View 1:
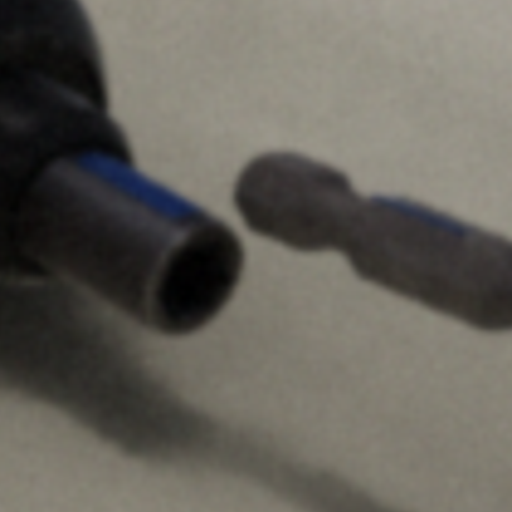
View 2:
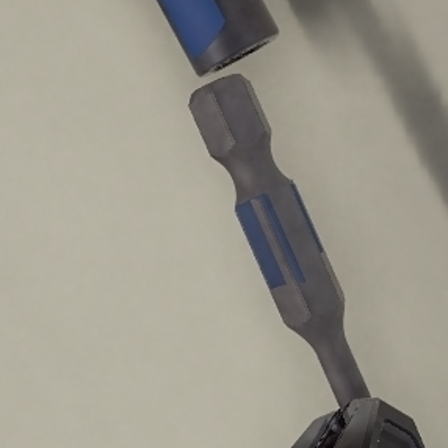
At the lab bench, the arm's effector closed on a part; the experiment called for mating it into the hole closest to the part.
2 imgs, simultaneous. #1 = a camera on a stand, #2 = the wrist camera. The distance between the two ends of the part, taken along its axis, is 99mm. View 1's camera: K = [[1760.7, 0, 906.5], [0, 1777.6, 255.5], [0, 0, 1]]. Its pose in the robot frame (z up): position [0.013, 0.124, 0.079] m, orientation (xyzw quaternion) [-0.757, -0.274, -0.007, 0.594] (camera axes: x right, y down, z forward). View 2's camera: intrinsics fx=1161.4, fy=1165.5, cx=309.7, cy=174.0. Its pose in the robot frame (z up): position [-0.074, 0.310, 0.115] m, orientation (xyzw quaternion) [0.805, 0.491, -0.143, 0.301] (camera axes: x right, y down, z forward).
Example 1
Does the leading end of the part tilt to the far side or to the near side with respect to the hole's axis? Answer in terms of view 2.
Far side
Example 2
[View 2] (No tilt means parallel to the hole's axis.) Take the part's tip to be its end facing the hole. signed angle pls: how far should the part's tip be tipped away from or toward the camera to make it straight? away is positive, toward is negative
-4°
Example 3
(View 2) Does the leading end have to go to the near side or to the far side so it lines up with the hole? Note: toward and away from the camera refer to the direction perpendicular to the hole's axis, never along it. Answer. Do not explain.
Far side
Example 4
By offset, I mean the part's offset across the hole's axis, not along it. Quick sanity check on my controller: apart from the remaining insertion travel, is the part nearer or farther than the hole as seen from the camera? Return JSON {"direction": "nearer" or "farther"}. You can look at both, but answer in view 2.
{"direction": "nearer"}
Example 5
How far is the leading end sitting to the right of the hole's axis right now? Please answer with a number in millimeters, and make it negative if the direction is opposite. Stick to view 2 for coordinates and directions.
-3.7
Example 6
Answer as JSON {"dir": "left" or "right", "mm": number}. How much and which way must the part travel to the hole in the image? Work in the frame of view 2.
{"dir": "right", "mm": 3.7}
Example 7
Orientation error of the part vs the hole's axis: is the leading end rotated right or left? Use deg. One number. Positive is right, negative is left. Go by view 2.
5
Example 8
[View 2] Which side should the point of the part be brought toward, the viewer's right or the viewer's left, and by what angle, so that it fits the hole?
The viewer's left, 5°
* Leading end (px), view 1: [259, 185]
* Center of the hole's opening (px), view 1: [197, 281]
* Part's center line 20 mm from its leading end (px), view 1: [453, 266]
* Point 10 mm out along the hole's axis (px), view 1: [287, 335]
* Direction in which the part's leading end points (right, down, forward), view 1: [-0.88, -0.32, 0.36]
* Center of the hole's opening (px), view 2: [240, 56]
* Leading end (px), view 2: [215, 83]
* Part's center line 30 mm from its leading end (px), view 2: [333, 352]
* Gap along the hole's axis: 1.6 mm
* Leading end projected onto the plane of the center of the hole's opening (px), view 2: [207, 69]
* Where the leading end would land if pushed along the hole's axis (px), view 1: [245, 177]
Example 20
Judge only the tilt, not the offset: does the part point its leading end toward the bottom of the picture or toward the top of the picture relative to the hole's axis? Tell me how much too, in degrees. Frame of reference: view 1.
Down, 5 deg
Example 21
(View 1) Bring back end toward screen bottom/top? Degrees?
Toward screen bottom, 5°
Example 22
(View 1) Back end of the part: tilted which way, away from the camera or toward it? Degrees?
Toward the camera, 4°
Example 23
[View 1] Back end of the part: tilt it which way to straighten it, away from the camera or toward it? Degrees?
Away from the camera, 4°
